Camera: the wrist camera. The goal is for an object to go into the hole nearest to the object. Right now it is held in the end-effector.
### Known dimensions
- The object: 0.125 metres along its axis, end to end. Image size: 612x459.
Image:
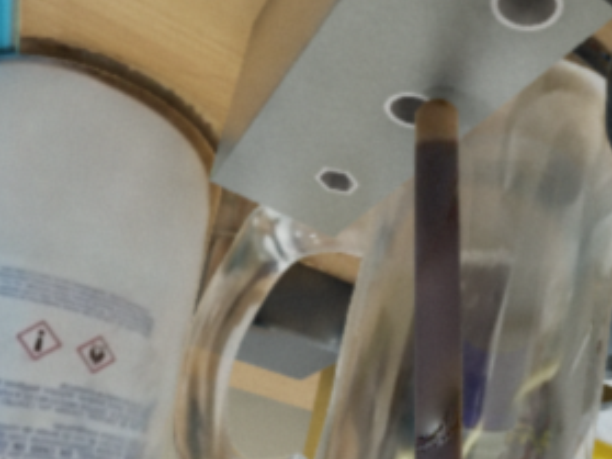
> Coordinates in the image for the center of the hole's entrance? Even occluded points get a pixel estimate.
(412, 110)

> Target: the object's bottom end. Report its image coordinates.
(436, 108)

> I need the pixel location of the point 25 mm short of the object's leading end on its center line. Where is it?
(436, 231)

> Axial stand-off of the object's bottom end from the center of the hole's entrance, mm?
2.8 mm

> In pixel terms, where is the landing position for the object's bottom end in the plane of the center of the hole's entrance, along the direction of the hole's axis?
(439, 95)

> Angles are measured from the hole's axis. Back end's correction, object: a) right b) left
b

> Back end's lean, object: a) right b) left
a

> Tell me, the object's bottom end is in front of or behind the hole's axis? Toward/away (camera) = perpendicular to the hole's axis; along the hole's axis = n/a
In front

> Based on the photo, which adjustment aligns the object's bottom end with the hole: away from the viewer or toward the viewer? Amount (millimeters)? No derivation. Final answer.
Away, 5.9 mm
